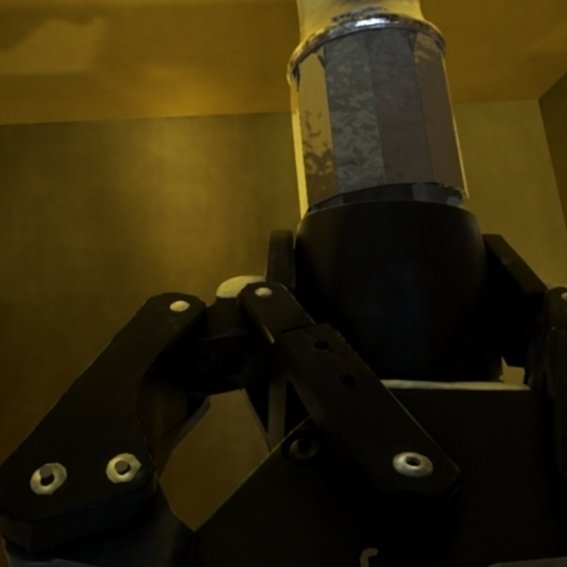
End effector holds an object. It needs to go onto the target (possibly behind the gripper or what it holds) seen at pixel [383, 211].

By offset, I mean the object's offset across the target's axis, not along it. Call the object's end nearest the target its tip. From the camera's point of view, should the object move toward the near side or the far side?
Toward the far side.
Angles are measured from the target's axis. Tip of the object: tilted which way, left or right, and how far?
5.6° to the right
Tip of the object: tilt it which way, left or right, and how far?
5.6° to the left
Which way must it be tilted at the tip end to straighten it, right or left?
left
